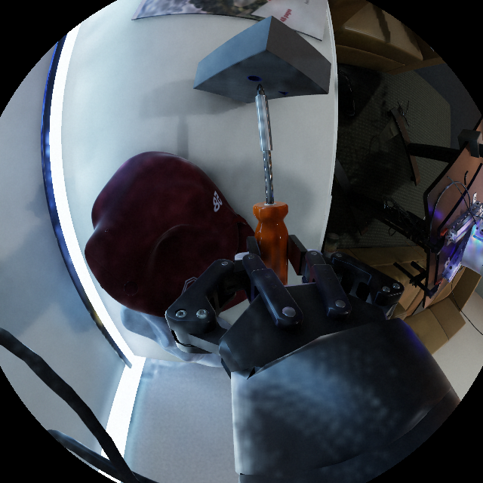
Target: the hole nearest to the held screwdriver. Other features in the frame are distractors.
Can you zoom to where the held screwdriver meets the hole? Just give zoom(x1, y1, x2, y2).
zoom(210, 30, 310, 130)
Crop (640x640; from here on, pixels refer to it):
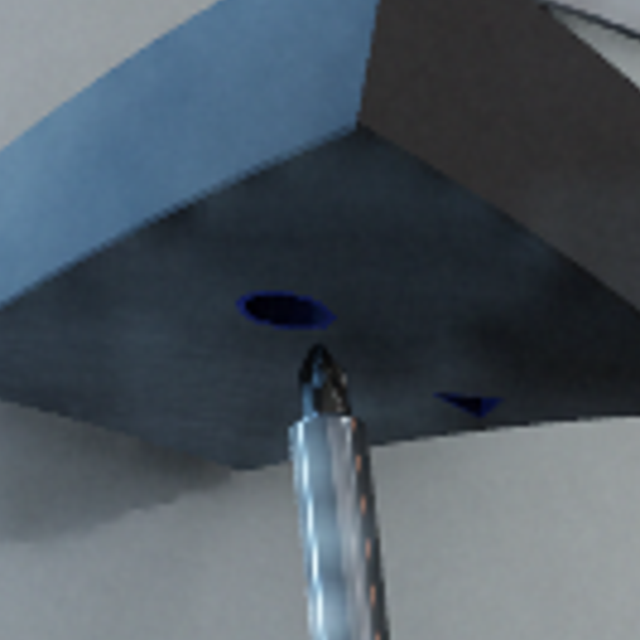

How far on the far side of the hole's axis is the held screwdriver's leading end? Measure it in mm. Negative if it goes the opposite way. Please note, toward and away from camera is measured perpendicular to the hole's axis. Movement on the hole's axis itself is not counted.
+1.4

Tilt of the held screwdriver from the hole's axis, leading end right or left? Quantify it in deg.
Left, 14°

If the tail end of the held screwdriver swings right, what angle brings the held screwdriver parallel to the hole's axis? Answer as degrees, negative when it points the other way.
-14

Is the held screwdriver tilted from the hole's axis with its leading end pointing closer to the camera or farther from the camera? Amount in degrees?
Farther, 3°

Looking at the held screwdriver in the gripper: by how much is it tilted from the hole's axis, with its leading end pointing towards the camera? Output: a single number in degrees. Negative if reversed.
-3

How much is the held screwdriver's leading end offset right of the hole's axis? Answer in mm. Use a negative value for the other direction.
+4.7

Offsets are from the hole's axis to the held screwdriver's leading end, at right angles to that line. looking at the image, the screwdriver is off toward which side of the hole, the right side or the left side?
the right side

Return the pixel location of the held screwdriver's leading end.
[317, 345]

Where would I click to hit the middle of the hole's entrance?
[285, 311]

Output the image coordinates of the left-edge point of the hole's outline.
[244, 305]

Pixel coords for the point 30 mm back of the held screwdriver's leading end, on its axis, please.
[341, 549]

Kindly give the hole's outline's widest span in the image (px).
82 px

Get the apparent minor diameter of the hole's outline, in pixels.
30 px

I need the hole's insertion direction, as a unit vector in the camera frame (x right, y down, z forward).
[0.15, -0.89, -0.42]

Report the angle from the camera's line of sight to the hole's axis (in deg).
65°

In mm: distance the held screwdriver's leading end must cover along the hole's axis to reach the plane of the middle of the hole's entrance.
3.8 mm

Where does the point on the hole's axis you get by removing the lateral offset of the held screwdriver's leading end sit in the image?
[281, 335]

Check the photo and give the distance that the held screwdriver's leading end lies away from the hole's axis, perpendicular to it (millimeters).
5.0 mm
